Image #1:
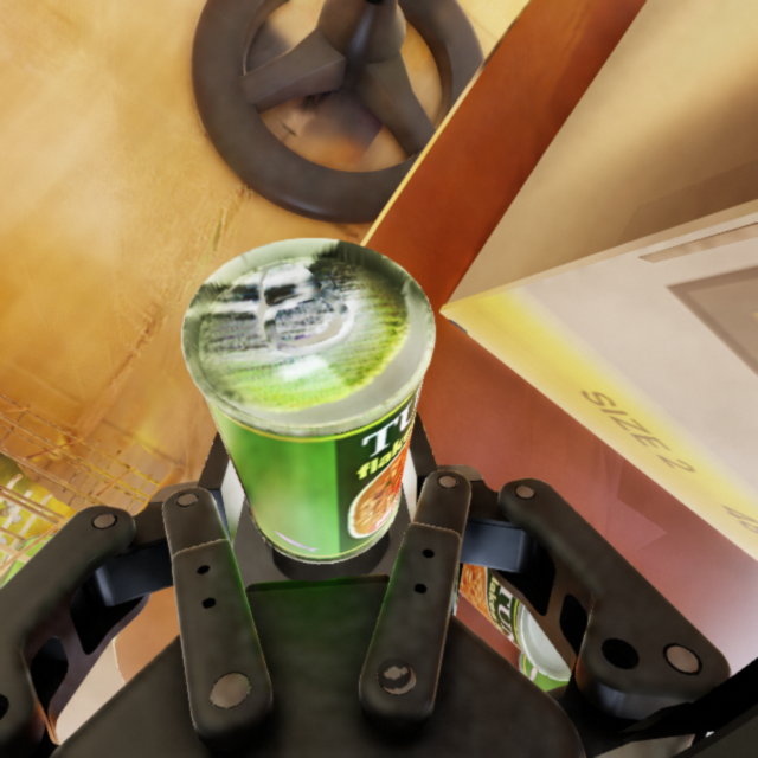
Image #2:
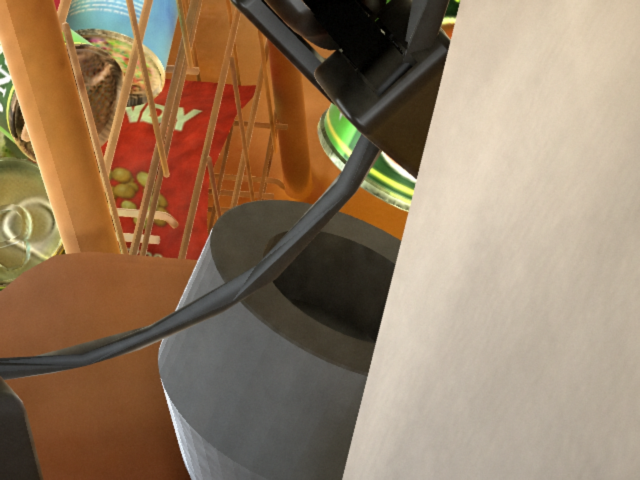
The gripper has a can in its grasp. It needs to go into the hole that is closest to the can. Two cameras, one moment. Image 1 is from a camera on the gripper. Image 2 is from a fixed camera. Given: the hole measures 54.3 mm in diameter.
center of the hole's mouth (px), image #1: (328, 522)
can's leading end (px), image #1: (324, 486)
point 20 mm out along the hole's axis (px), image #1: (326, 504)
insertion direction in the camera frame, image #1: [-0.03, 0.57, 0.82]
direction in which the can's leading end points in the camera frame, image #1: [-0.05, 0.57, 0.82]
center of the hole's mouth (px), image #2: (348, 285)
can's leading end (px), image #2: (404, 164)
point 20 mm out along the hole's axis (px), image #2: (376, 231)
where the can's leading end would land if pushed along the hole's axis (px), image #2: (342, 286)
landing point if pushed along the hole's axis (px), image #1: (330, 528)
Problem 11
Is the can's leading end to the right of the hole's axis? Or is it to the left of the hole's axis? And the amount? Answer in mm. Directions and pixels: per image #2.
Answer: 1.4 mm left
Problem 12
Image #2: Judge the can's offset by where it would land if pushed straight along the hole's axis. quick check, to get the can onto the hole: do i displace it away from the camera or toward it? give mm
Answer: away from the camera, 2.3 mm
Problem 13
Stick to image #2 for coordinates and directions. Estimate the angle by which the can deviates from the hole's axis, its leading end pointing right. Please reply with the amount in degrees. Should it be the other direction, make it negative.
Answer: -1
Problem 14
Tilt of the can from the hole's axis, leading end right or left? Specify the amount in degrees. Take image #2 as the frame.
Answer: 1° left
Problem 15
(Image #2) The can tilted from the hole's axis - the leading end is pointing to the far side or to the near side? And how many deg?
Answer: 1° to the far side
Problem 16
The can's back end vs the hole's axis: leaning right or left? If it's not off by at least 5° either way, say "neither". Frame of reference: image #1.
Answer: neither
